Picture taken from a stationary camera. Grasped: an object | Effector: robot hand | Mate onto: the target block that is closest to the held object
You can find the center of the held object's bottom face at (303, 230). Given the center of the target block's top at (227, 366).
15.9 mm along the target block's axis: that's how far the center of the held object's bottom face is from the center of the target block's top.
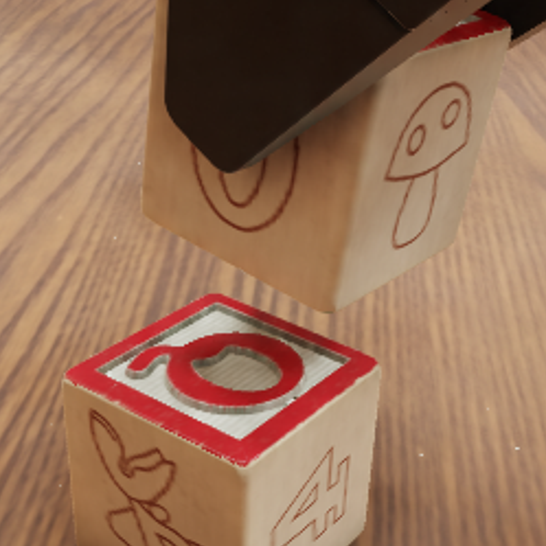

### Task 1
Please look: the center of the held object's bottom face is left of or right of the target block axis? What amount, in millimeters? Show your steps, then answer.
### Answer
Leading end at (303, 230), target block at (227, 366)
Gap along the axis ≈ 15.9 mm
Pushed straight on, it lands at (297, 335)
Its miss has a component of 69.5 px right
Scale that way ≈ 7.58 px/mm
Offset = 69.5 / 7.58 = 9.2 mm
Final answer: Right, 9.2 mm

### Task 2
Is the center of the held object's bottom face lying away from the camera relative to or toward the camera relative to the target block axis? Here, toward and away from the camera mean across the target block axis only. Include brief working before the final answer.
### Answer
Leading end at (303, 230), target block at (227, 366)
Gap along the axis ≈ 15.9 mm
Pushed straight on, it lands at (297, 335)
Its miss has a component of 33.6 px away from the camera
Scale that way ≈ 3.98 px/mm
Offset = 33.6 / 3.98 = 8.4 mm
Final answer: Away

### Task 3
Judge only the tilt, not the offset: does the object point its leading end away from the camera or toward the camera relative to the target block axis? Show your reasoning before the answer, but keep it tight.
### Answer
If it were straight, the object would be seen about 65° from end-on
It's seen about 63° from end-on
Its upper end leans 65 - 63 = 2° toward the camera, so its leading end points away from the camera
Final answer: Away

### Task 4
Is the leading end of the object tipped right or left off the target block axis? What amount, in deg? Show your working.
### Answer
Leading end at (303, 230)
10 mm back along its center line: (316, 158)
If it were straight, that would be at (307, 156)
The difference has a component of 8.9 px right
At about 8.13 px/mm, that's 8.9 / 8.13 = 1.1 mm
Its upper end leans asin(1.1 / 10) = 6° that way, so its leading end points left
Final answer: Left, 6 degrees

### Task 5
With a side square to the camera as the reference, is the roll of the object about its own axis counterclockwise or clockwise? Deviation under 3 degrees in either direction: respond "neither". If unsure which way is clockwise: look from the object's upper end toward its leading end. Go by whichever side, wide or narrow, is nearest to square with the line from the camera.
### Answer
Clockwise

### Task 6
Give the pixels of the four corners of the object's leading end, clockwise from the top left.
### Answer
(134, 214), (284, 159), (457, 244), (328, 320)
